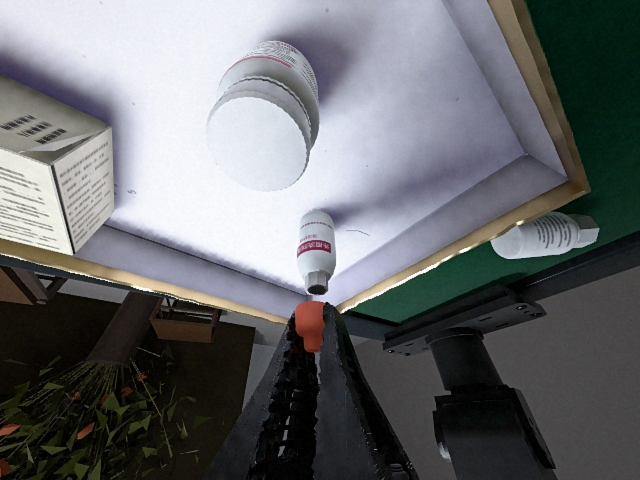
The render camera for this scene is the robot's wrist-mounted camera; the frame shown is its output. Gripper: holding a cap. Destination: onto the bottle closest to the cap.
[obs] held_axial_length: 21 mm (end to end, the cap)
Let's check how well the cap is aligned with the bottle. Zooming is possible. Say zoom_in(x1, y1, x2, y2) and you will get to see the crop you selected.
zoom_in(240, 240, 360, 360)
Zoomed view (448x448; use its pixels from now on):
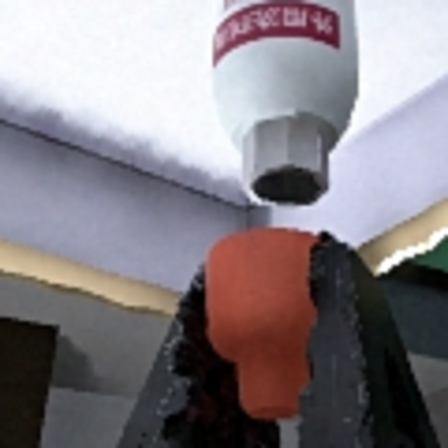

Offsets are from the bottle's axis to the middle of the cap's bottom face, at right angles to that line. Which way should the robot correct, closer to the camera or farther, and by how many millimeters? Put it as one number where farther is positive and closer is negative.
+4.7 mm

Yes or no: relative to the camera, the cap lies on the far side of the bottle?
No

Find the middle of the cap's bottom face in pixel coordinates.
(272, 255)

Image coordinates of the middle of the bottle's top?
(285, 188)

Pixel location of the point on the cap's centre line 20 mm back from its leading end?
(274, 404)

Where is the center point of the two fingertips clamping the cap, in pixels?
(285, 264)

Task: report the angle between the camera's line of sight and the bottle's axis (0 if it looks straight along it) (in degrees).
61.4 deg

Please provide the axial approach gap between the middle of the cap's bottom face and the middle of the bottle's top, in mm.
13.4 mm

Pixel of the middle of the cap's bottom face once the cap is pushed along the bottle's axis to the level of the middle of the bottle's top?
(271, 174)
